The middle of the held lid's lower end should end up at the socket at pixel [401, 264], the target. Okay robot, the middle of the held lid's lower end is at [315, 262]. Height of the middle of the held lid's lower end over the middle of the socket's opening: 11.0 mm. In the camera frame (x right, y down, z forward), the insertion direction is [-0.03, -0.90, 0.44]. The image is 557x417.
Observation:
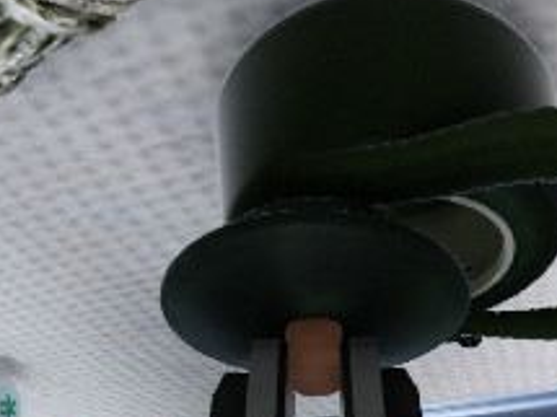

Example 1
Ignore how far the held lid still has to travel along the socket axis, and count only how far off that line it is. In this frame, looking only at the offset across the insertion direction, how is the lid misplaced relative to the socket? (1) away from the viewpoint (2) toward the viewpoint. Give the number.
2

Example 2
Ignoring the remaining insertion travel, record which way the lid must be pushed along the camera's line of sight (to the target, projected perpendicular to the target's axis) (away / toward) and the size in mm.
Away, 20.0 mm

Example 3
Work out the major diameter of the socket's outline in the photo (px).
212 px

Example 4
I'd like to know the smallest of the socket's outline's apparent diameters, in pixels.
114 px

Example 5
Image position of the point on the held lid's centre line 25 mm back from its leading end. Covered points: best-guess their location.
[315, 373]

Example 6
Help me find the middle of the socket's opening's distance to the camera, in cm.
14.4 cm

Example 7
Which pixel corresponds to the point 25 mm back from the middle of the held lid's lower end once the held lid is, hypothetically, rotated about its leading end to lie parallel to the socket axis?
[316, 374]

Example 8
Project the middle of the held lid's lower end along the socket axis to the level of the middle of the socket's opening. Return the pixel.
[314, 220]
